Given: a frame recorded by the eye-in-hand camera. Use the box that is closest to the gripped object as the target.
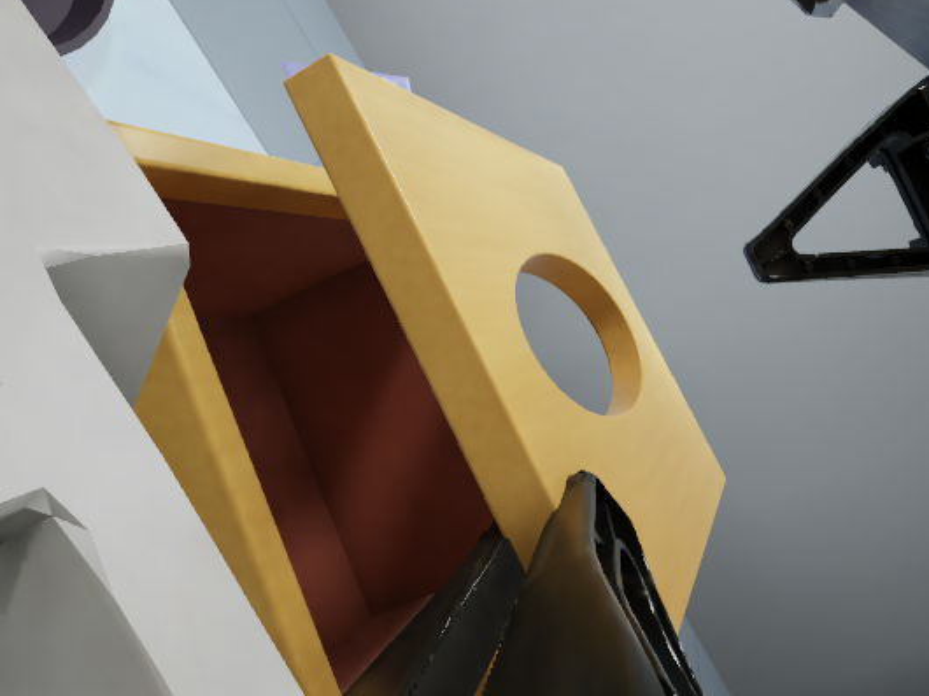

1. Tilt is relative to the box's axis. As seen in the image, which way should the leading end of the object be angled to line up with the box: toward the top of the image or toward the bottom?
top
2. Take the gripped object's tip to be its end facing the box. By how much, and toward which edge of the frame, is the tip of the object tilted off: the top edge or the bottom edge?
4° toward the bottom edge
